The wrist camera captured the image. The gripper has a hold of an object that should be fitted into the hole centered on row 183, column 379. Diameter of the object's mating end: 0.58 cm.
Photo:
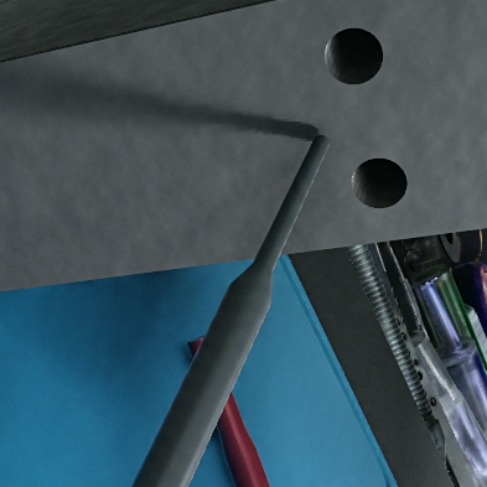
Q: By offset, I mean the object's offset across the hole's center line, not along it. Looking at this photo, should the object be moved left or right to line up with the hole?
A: It should be moved right.

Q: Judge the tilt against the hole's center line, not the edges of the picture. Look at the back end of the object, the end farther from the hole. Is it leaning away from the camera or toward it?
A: Away

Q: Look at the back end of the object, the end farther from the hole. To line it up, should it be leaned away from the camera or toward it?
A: Toward it

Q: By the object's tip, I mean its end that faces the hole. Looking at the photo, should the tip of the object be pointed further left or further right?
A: It should be pointed further left.

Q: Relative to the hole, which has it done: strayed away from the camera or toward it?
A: toward

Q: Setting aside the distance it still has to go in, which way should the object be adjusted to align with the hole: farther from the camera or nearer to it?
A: Farther
